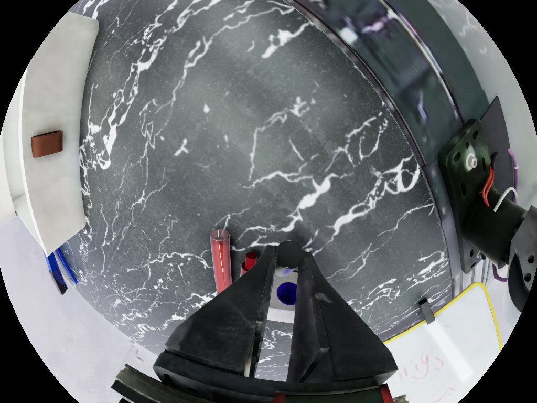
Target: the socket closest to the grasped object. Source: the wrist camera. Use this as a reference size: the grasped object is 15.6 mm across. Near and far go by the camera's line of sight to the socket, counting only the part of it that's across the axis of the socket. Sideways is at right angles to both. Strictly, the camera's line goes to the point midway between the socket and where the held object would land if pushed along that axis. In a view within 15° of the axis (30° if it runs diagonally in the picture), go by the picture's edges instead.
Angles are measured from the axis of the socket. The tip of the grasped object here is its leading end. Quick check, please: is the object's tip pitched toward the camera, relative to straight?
No
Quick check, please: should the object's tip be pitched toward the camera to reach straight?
Yes
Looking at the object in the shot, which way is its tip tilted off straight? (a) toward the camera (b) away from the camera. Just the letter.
b
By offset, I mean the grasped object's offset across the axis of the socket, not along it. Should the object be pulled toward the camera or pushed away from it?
pulled
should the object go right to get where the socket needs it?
yes
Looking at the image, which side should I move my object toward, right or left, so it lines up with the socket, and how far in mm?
Right, 13.8 mm
